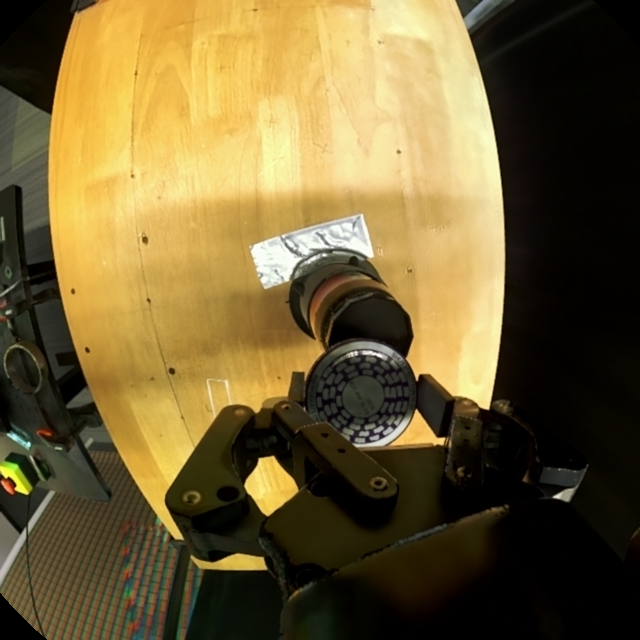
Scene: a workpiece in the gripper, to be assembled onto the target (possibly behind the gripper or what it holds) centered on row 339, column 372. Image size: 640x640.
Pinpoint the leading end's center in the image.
(360,395)
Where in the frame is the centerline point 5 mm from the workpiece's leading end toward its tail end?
(362,396)
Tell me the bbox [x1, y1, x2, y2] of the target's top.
[327, 295, 413, 379]
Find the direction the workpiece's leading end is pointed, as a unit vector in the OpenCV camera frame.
[-0.06, 0.15, 0.99]
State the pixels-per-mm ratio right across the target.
1.4
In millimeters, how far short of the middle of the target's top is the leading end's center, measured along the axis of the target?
32.4 mm
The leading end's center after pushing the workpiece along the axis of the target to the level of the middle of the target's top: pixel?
(349,371)
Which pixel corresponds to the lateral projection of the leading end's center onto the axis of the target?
(388,359)
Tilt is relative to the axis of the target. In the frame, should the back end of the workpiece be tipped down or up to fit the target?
down
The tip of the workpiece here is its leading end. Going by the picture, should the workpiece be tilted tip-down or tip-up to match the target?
tip-up
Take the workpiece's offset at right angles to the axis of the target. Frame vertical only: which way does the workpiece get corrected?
Toward the top
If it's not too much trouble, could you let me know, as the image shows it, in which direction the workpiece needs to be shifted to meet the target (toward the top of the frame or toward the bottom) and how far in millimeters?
Toward the top of the frame, 22.3 mm
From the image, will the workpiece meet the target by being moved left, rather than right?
No
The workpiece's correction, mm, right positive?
15.0 mm
